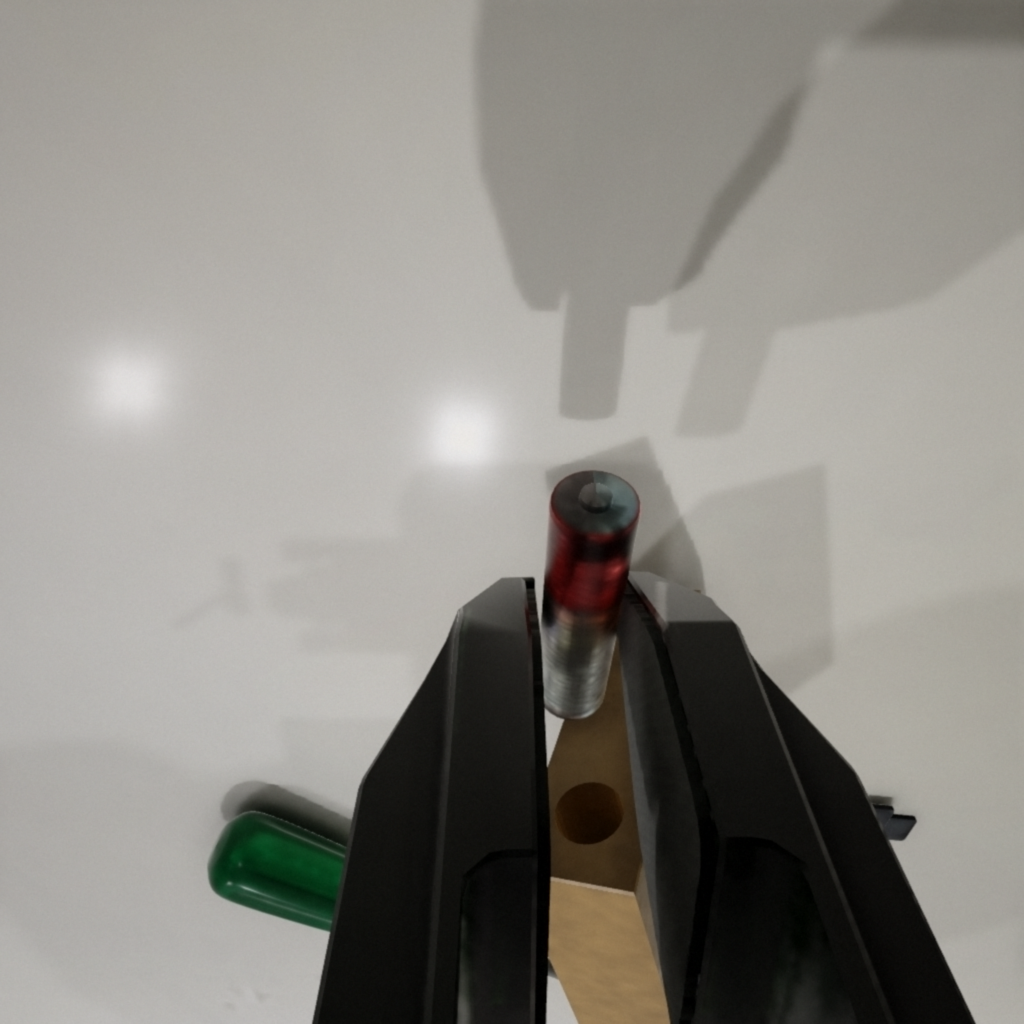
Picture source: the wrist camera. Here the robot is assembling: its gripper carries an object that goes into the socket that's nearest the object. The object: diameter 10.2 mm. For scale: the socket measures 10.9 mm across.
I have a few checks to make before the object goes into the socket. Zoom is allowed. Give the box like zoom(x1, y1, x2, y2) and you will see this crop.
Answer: zoom(300, 440, 760, 900)
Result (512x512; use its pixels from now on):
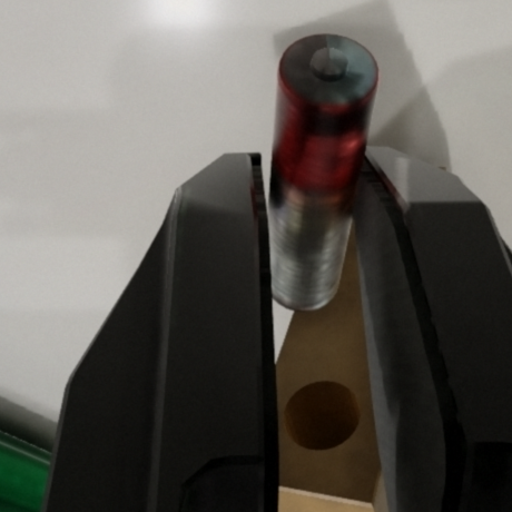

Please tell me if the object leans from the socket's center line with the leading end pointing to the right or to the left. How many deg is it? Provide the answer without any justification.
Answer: Left, 12°

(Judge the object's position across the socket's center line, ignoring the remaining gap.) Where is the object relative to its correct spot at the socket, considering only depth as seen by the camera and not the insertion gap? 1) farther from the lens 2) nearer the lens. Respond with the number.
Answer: 1

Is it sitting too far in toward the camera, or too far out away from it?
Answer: Too far out away from it

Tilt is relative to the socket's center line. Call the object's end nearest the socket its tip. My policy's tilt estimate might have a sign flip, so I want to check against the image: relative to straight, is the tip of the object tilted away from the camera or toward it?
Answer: The tip is tilted away from the camera.

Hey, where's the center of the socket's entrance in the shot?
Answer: (321, 414)

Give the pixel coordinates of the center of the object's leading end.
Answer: (300, 280)

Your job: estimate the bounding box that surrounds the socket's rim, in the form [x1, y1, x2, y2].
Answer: [283, 381, 360, 450]

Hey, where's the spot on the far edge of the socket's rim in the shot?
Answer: (311, 382)

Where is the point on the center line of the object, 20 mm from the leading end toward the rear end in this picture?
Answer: (311, 198)

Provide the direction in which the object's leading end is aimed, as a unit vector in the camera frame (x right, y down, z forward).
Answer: [-0.01, 0.66, 0.75]

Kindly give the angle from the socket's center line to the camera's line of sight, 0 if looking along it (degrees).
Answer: 36°

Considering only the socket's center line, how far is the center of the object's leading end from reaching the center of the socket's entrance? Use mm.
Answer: 17.7 mm

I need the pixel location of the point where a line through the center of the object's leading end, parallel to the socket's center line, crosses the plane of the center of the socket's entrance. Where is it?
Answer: (325, 362)

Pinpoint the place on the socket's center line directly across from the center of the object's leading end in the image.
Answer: (294, 331)
